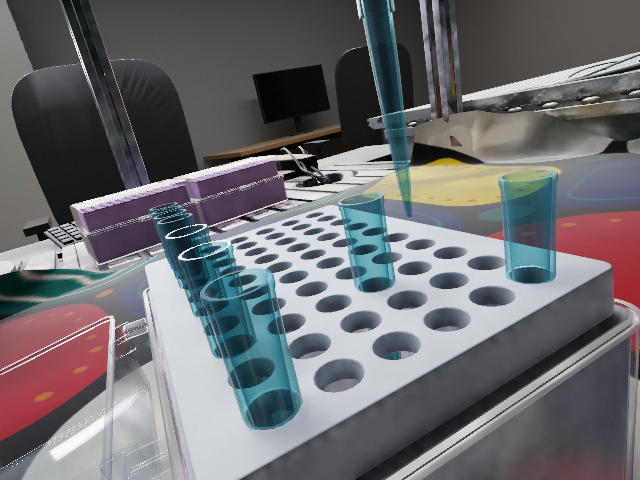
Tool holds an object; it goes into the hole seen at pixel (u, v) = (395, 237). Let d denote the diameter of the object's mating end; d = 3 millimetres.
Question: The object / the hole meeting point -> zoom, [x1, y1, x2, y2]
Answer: [350, 90, 510, 250]
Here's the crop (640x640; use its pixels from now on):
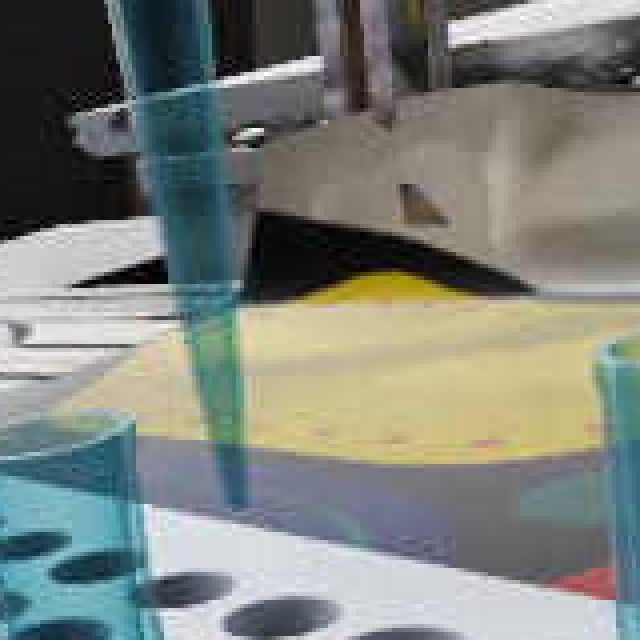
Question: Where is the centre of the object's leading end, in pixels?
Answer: (239, 511)
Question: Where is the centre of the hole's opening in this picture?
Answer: (182, 588)
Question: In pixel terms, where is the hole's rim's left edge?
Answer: (128, 597)
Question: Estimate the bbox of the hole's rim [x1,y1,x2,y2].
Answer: [129, 570, 237, 608]
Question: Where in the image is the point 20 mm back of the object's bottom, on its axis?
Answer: (193, 226)
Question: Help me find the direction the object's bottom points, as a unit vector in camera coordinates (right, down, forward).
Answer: [0.22, 0.93, 0.29]
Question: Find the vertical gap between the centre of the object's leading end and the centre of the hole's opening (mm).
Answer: 4.1
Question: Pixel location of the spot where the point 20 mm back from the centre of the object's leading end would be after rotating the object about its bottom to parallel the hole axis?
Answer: (195, 226)
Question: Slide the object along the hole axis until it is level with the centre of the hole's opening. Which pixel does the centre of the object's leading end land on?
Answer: (247, 566)
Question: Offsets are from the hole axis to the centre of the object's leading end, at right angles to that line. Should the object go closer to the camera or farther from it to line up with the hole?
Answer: Closer
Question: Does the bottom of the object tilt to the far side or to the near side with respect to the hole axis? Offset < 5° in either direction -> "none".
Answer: none
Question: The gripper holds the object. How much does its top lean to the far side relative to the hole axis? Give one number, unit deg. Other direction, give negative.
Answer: -0.4
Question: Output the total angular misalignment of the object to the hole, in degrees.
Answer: 0.5
